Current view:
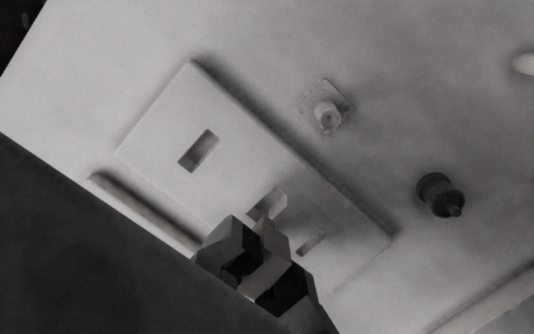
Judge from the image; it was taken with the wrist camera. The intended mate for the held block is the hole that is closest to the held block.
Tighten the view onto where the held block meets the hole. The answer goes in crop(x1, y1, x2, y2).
crop(190, 160, 350, 320)
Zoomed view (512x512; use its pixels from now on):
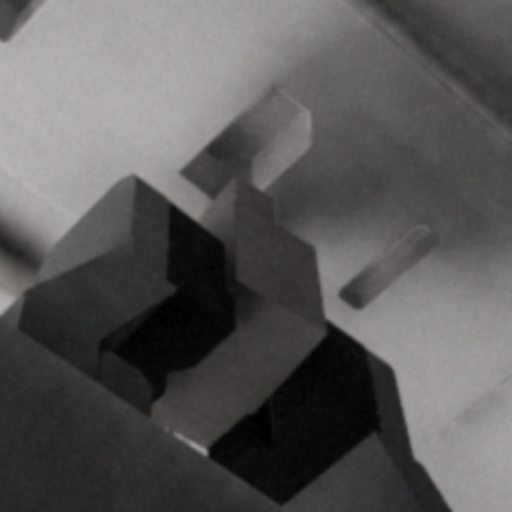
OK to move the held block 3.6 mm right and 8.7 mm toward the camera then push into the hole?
Yes. It's already straight, so go ahead.
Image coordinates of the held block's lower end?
(223, 234)
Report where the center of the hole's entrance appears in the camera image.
(252, 151)
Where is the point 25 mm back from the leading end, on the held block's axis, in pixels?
(225, 365)
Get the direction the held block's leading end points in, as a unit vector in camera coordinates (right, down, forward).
[-0.03, -0.41, 0.91]
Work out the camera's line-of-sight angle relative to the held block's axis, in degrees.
35 degrees
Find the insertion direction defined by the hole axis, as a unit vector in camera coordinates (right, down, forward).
[0.00, -0.40, 0.91]
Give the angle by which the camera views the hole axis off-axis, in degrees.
30 degrees
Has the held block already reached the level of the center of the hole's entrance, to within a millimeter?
no
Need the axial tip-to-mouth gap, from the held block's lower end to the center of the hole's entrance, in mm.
6.7 mm
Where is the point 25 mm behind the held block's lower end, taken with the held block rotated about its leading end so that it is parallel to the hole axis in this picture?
(218, 364)
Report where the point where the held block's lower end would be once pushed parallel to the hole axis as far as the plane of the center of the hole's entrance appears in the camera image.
(224, 206)
